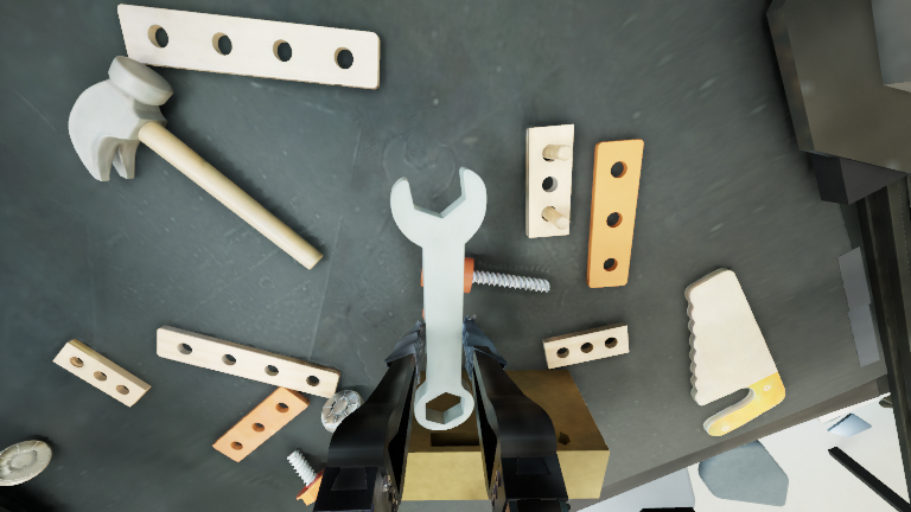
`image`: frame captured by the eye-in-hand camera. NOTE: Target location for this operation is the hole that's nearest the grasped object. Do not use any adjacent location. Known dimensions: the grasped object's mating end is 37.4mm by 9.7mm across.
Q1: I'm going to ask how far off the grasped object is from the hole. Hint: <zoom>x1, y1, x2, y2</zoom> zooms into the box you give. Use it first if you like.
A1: <zoom>250, 172, 590, 512</zoom>
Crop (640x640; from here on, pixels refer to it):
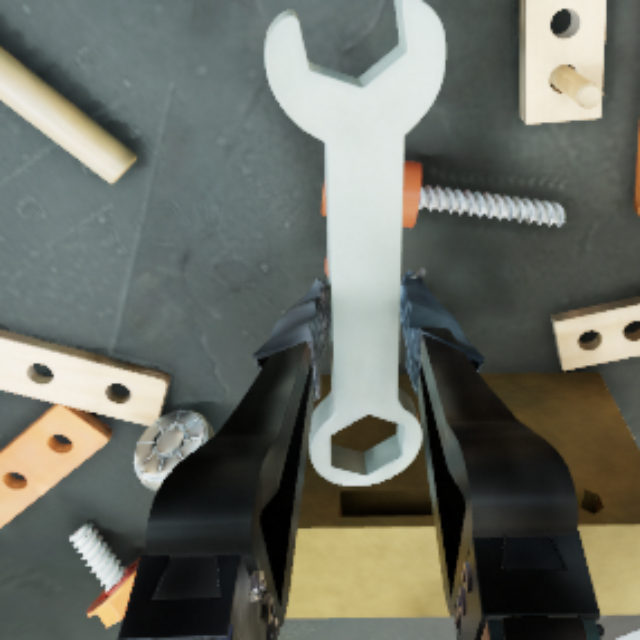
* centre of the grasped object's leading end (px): (365,473)
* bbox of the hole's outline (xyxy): [338, 490, 443, 516]
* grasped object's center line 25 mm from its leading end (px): (364,420)
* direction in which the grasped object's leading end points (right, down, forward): [-0.01, 0.92, 0.39]
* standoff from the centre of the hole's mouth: 20.7 mm
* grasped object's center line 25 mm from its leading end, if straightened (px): (364,417)
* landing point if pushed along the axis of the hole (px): (366,516)

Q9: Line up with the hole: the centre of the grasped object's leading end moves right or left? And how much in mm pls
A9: 9.0 mm right

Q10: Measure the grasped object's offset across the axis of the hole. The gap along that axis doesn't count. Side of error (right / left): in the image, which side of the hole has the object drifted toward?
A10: Left

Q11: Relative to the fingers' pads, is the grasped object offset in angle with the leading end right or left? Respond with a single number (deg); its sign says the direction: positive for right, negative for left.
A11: 0

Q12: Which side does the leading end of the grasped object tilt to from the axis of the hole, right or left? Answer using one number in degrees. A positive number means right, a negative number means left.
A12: 0

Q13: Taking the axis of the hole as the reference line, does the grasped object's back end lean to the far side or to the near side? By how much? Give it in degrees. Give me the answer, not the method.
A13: 3 degrees to the near side

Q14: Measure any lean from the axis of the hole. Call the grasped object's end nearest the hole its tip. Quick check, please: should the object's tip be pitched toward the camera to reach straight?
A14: Yes

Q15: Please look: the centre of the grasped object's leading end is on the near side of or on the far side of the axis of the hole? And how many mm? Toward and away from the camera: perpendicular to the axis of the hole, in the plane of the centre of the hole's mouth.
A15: 5.1 mm to the near side

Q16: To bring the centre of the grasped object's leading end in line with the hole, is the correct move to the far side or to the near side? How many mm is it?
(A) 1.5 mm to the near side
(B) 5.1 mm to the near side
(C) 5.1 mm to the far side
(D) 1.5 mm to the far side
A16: C

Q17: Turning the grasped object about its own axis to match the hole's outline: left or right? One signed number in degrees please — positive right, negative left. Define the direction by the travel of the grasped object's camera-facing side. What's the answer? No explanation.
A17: -10

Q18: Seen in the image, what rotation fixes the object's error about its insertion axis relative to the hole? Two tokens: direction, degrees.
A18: clockwise 10

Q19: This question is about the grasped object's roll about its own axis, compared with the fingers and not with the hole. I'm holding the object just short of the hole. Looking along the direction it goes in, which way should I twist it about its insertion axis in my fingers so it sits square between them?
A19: Clockwise

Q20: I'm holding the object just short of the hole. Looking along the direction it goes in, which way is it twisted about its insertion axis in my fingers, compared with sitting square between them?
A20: Counterclockwise
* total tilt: 3 degrees
